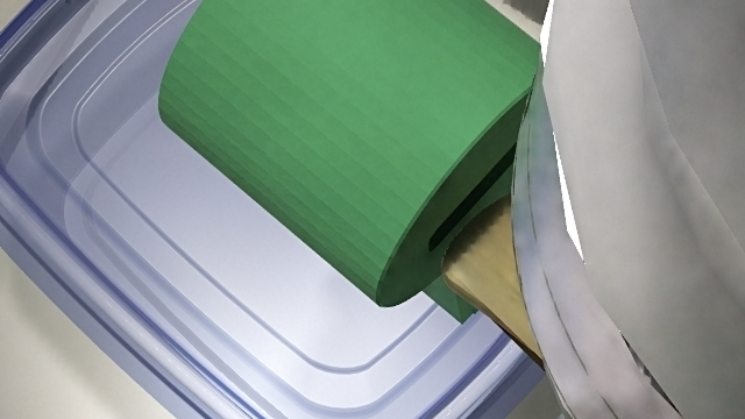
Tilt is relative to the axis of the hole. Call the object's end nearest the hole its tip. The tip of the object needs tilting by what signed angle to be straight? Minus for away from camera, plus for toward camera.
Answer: +8°
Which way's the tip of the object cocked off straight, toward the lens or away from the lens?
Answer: Away
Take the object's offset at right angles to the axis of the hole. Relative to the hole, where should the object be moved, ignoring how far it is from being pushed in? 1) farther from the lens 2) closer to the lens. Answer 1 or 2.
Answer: 2
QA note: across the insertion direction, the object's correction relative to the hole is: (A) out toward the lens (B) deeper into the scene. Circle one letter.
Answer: A
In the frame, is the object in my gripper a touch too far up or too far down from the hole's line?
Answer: down
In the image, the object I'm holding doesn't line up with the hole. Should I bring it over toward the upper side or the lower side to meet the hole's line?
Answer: upper
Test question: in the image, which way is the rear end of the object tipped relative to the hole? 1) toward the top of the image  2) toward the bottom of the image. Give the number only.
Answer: 2
